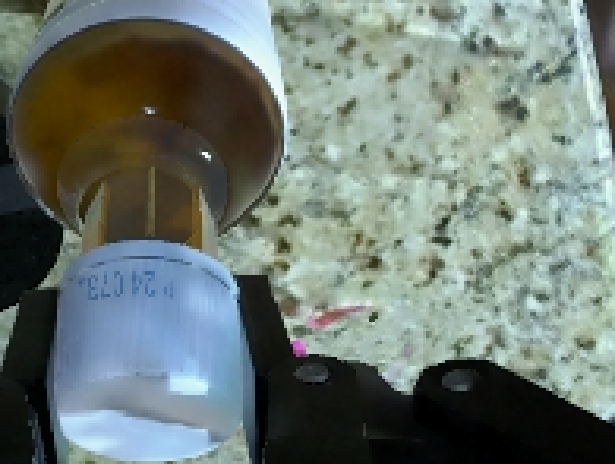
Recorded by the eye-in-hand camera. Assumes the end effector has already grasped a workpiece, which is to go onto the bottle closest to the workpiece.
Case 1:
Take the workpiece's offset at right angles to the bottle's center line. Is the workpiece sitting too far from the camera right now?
No
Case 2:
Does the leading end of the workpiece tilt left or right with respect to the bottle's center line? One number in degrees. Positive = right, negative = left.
-1
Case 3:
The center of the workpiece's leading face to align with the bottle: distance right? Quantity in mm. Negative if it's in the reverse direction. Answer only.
-0.1
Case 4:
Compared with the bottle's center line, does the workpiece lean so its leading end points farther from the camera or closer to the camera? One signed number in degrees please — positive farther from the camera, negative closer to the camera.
-15
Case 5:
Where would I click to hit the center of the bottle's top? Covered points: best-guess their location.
(147, 290)
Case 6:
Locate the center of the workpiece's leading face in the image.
(148, 295)
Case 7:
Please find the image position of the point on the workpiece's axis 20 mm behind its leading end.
(145, 399)
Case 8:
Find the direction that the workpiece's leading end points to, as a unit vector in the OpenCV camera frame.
[-0.01, -0.72, 0.69]
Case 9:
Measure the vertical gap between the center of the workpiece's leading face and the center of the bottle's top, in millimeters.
7.2 mm
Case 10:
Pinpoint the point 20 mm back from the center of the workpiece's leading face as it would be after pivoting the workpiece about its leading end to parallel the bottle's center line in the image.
(144, 378)
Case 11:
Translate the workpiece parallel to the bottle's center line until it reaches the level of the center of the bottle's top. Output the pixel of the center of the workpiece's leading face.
(149, 269)
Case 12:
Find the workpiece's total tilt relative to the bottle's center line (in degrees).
15°
